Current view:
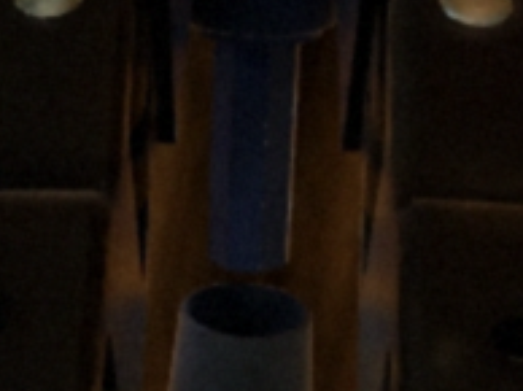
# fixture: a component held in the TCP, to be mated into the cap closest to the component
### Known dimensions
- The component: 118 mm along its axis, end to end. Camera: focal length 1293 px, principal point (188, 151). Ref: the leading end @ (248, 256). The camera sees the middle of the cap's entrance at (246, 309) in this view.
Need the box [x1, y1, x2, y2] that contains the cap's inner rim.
[186, 284, 305, 337]

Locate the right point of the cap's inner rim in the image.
(306, 314)

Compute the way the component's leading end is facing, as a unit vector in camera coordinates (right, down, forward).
[-0.02, 0.94, 0.33]

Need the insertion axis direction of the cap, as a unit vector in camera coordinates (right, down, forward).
[-0.05, 0.94, 0.33]

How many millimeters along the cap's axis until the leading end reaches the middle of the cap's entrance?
7 mm

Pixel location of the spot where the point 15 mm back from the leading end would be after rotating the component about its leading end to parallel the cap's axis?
(258, 125)

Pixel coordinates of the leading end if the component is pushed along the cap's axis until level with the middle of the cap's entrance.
(244, 316)

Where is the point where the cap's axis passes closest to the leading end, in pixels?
(250, 249)

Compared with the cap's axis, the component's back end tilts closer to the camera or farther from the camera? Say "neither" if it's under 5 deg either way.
neither

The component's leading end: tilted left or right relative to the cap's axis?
right

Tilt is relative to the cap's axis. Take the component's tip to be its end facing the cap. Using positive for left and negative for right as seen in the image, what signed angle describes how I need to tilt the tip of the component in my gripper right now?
2°

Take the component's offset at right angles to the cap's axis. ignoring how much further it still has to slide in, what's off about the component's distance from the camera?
it's too close

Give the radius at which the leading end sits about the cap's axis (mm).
2
